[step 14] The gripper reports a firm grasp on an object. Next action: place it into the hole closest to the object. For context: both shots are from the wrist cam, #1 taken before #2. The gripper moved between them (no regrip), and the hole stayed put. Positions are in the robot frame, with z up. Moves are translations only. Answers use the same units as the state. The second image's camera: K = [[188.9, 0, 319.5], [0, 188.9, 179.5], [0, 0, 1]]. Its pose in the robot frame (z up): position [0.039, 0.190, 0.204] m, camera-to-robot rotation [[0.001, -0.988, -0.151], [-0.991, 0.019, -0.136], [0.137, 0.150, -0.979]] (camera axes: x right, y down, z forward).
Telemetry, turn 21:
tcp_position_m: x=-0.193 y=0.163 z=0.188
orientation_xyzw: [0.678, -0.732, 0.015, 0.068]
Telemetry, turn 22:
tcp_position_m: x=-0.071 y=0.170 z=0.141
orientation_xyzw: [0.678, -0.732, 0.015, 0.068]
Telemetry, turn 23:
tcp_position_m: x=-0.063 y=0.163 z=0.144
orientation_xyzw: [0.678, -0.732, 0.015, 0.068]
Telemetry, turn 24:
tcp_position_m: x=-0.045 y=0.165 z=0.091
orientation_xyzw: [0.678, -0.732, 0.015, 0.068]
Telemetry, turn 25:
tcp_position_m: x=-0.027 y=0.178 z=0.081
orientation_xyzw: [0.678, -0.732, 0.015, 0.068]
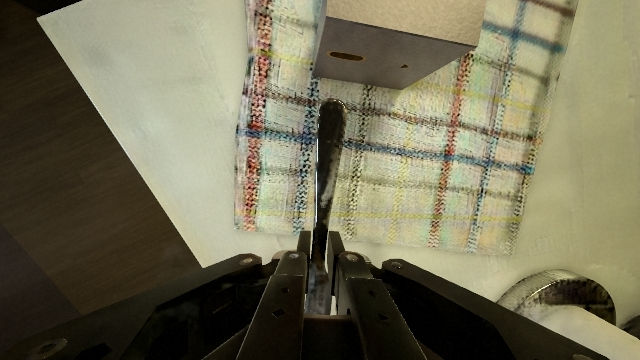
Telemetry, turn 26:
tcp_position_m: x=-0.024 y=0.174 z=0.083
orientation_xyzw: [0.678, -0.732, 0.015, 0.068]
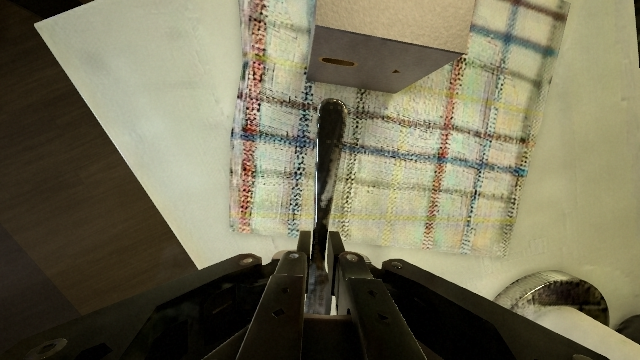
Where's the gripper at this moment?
x=-0.024 y=0.174 z=0.083
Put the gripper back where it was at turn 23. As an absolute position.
x=-0.063 y=0.163 z=0.144
